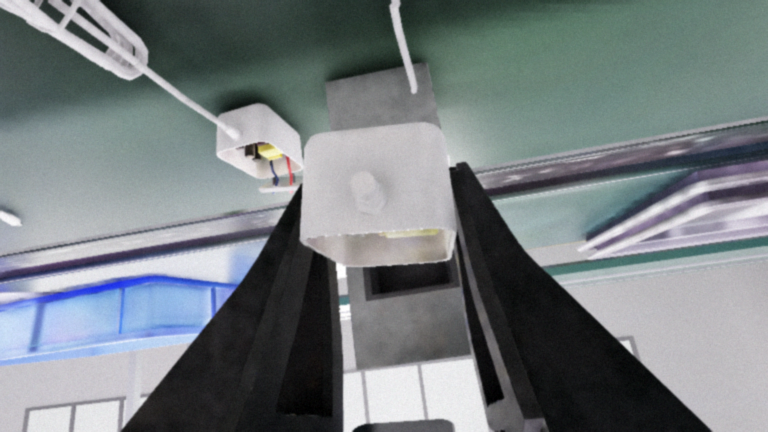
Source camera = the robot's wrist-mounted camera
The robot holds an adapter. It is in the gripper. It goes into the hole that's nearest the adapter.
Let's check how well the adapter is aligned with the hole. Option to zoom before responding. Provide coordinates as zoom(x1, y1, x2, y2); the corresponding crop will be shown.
zoom(300, 90, 530, 320)
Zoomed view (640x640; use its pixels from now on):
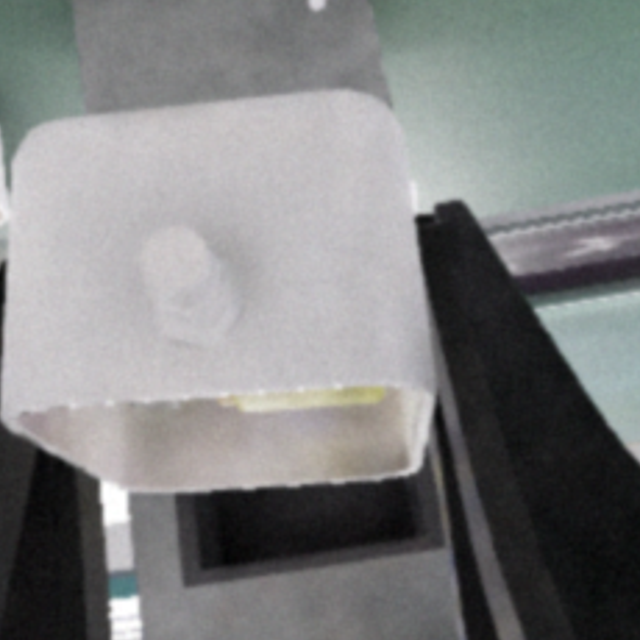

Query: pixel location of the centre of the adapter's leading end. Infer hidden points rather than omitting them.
(265, 386)

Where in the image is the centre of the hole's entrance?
(300, 471)

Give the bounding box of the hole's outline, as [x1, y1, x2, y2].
[180, 374, 426, 570]

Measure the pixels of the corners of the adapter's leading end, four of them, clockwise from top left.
(146, 300), (377, 281), (394, 479), (150, 494)

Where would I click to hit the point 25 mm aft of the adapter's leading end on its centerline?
(237, 327)

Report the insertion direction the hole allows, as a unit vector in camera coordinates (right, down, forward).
[0.13, 0.28, 0.95]

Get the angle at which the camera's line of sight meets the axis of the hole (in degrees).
10.3

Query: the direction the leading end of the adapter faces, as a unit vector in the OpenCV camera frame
[0.14, 0.26, 0.96]

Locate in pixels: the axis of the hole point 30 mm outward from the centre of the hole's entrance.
(284, 434)

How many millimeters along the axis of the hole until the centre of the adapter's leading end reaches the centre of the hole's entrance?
Can't tell exactly from nearly end-on: about 39 to 57 mm. A look from the side would help.

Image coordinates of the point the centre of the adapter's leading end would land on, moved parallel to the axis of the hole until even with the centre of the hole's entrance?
(294, 457)

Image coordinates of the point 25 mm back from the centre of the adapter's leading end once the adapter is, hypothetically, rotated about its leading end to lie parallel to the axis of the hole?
(239, 323)

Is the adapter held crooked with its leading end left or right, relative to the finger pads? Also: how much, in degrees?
0.3° left

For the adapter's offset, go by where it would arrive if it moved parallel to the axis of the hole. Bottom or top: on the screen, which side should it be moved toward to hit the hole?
bottom

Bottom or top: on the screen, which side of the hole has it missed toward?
top

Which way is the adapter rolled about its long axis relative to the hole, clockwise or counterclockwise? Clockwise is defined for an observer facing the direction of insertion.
clockwise

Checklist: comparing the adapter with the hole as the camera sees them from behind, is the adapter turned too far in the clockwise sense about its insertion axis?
Yes

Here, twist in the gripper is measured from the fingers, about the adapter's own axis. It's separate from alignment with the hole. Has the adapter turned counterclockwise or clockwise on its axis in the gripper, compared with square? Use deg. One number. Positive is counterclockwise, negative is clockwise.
-2.8
